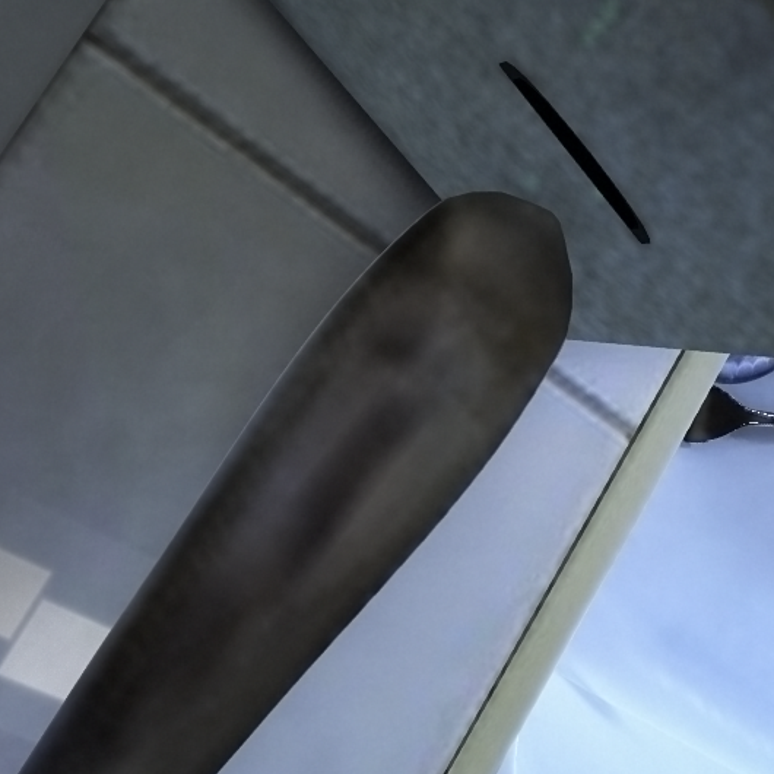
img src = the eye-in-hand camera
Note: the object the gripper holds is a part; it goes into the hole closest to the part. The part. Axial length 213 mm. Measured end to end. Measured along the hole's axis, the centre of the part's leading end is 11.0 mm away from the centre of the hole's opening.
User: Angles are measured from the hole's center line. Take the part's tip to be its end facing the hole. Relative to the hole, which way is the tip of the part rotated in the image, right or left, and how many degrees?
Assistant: Left, 3 degrees
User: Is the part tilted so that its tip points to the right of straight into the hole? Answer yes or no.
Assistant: no
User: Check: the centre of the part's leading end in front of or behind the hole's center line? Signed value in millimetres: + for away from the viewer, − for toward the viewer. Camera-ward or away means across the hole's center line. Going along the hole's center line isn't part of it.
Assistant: -7.0
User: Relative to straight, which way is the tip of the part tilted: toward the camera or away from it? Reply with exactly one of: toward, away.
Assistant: away
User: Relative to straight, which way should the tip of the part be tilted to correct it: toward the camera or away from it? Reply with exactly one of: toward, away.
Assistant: toward
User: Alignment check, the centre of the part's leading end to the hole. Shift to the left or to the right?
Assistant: Left
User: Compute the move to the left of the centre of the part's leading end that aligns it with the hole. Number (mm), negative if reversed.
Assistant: 1.9
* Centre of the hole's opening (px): (581, 155)
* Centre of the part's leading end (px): (549, 216)
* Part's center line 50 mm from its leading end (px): (223, 630)
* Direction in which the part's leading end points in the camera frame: [0.59, -0.73, 0.34]
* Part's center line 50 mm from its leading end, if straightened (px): (196, 604)
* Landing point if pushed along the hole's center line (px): (617, 142)
